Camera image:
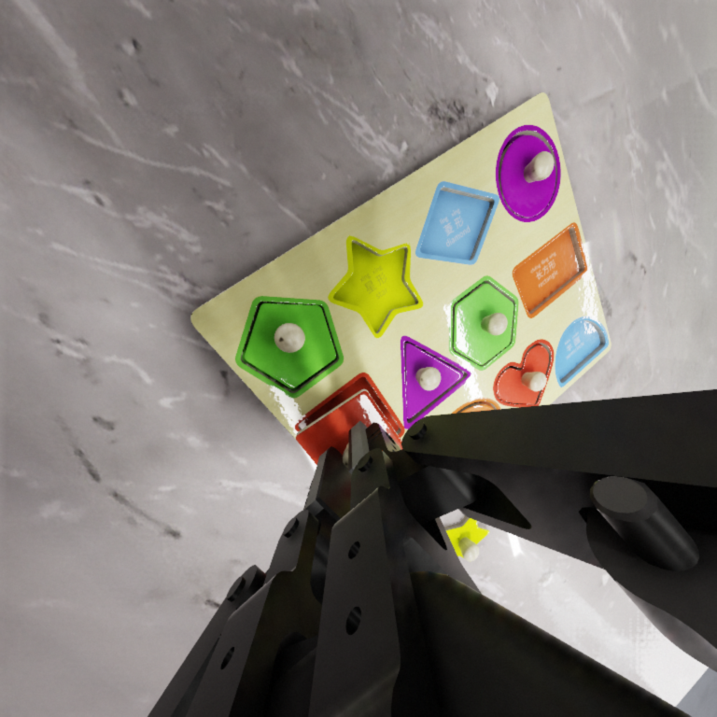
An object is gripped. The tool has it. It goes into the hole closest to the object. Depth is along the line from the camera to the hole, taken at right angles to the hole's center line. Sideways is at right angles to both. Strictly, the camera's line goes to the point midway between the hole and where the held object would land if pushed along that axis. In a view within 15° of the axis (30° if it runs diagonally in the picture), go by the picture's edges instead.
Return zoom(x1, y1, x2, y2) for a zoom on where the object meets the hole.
zoom(240, 330, 430, 520)
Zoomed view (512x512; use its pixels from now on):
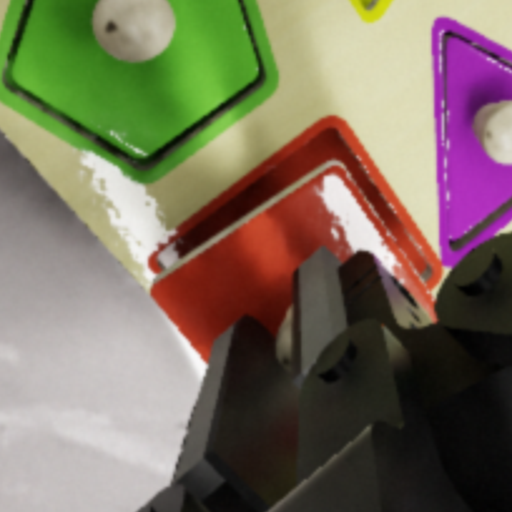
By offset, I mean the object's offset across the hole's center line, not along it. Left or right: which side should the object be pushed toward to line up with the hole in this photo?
right
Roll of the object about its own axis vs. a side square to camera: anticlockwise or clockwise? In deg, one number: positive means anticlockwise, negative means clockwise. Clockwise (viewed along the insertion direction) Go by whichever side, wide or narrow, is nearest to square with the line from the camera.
25
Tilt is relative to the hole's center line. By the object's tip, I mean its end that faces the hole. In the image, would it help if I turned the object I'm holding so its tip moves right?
No
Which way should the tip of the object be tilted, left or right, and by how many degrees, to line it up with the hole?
Left, 10 degrees
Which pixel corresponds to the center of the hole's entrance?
(304, 267)
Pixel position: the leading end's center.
(304, 300)
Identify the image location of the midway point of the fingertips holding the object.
(310, 349)
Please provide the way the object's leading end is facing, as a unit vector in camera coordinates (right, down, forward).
[-0.11, -0.19, 0.98]
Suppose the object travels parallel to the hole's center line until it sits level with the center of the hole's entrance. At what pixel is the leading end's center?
(290, 273)
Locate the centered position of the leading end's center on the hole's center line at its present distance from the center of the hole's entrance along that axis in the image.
(320, 293)
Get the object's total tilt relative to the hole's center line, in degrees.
10°
